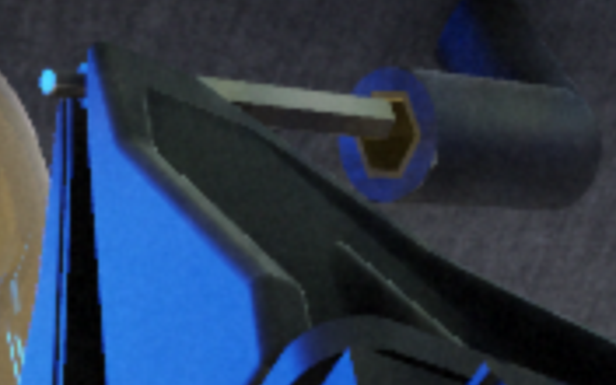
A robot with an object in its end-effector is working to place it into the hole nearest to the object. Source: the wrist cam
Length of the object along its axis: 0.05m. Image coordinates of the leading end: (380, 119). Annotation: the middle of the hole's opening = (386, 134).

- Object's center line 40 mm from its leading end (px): (121, 89)
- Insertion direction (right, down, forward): [0.75, 0.05, 0.66]

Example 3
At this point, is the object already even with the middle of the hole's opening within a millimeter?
No
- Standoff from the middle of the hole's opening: 3.0 mm
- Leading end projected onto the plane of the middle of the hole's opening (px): (396, 121)
